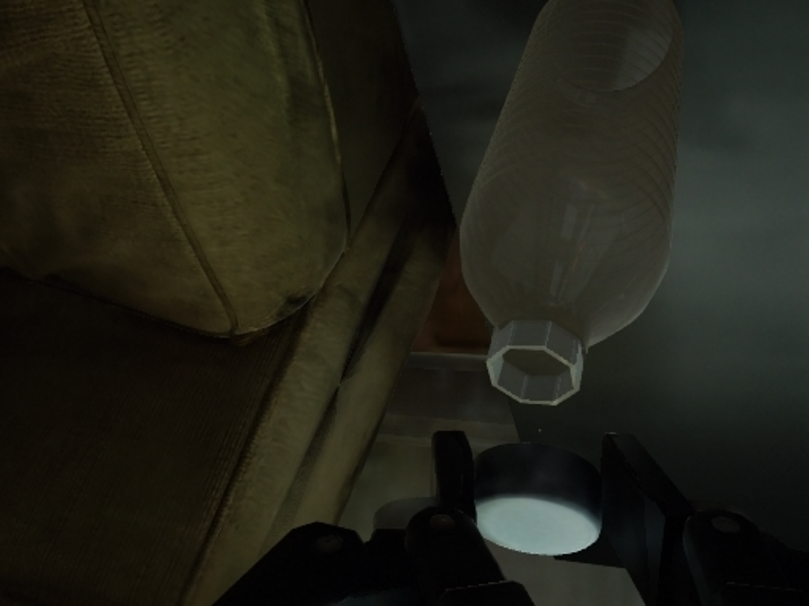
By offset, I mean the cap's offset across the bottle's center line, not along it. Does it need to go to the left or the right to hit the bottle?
left

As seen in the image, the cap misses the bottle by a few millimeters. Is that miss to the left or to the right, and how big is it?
To the right, 5 mm

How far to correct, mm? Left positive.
5 mm

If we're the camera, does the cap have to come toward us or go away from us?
toward us

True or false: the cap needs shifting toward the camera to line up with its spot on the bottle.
True

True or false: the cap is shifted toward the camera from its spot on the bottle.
False

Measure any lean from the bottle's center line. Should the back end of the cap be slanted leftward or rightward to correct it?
It should be slanted leftward.

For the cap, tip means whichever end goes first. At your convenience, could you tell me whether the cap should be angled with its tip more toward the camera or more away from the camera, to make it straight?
Away

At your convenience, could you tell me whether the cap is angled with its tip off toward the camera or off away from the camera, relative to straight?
Toward

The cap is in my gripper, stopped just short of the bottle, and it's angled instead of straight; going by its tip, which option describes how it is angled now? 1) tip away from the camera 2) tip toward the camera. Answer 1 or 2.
2
